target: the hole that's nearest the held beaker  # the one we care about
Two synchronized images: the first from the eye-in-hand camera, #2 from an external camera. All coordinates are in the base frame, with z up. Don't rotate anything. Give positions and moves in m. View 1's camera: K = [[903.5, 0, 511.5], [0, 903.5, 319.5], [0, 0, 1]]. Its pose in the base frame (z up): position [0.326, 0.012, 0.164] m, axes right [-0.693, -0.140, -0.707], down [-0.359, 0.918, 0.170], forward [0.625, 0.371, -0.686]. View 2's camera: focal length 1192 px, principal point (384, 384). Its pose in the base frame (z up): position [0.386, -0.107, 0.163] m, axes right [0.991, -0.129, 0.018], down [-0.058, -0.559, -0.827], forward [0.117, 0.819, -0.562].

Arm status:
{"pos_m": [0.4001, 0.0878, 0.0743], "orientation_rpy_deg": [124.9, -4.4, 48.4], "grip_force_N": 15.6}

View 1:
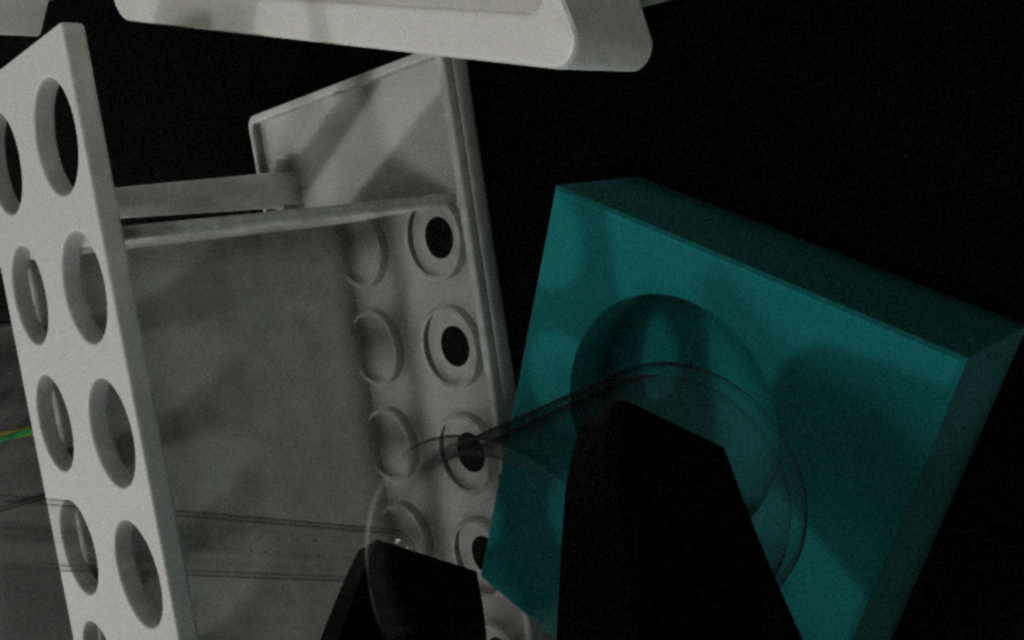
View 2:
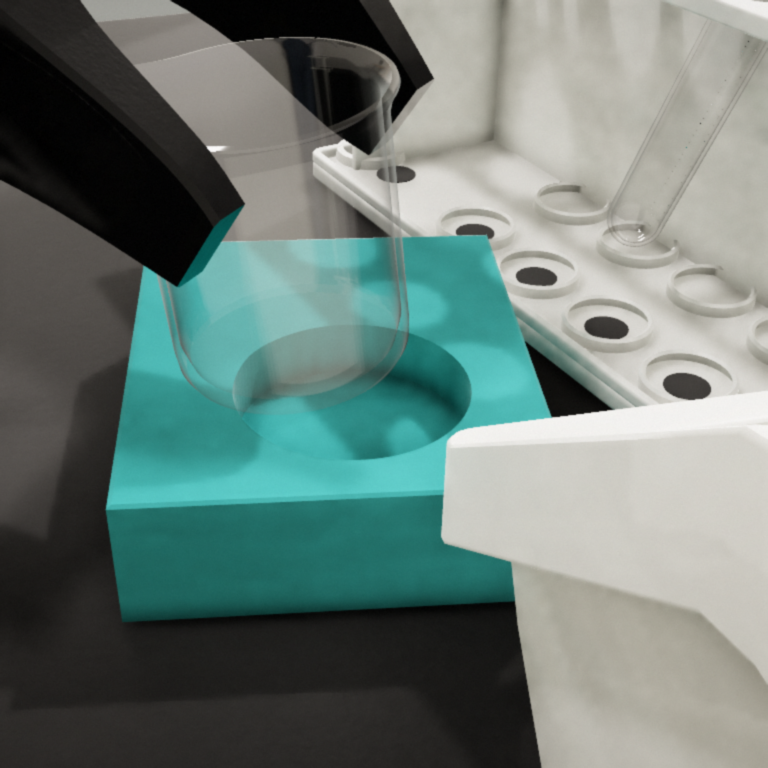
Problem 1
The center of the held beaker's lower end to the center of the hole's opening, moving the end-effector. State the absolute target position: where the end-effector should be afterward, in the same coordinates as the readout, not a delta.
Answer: [0.4109, 0.0813, 0.0688]
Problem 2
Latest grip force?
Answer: 15.6 N
